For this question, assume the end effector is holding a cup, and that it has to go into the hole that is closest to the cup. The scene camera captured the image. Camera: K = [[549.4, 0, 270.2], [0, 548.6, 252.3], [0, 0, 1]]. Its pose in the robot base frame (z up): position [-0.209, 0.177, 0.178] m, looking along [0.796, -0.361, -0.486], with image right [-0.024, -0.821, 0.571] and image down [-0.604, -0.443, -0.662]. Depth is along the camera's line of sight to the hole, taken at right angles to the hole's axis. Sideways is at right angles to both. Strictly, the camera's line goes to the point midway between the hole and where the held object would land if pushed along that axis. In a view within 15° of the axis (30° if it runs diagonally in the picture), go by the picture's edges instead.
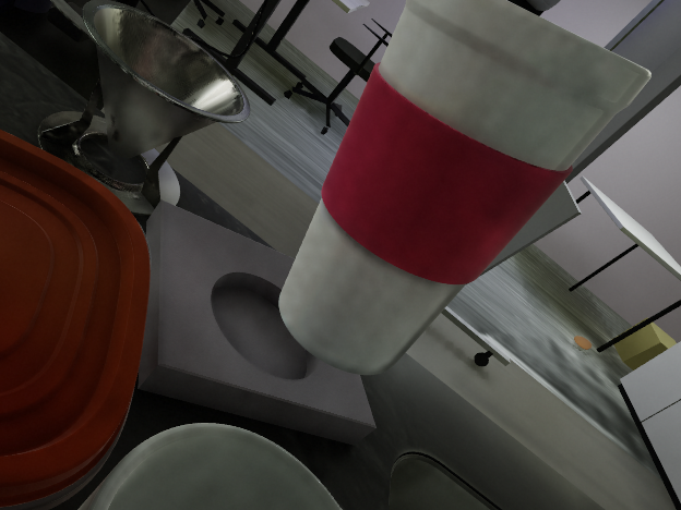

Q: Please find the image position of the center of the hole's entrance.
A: (267,322)

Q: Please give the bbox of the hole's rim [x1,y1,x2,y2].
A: [210, 272, 320, 379]

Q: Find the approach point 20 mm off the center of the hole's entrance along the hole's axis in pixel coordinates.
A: (288,300)

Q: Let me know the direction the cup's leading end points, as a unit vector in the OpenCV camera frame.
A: [-0.38, 0.77, 0.52]

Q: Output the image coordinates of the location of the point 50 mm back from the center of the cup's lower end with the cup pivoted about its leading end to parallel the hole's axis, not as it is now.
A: (405,260)

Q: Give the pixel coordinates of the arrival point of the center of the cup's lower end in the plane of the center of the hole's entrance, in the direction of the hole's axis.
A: (295,365)

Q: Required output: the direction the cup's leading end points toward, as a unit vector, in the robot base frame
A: [-0.04, -0.22, -0.98]

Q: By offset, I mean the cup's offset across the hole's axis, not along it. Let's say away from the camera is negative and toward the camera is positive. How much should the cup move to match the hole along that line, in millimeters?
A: -9.4 mm

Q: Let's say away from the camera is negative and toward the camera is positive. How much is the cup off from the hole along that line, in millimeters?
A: +9.4 mm

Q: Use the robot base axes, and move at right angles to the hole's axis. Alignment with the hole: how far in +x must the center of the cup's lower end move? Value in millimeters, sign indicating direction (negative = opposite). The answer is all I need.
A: 22.8

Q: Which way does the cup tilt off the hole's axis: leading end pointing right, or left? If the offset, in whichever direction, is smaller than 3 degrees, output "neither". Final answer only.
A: Right

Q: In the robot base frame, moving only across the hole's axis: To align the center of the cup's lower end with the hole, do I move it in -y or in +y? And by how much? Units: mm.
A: +y, 17.9 mm
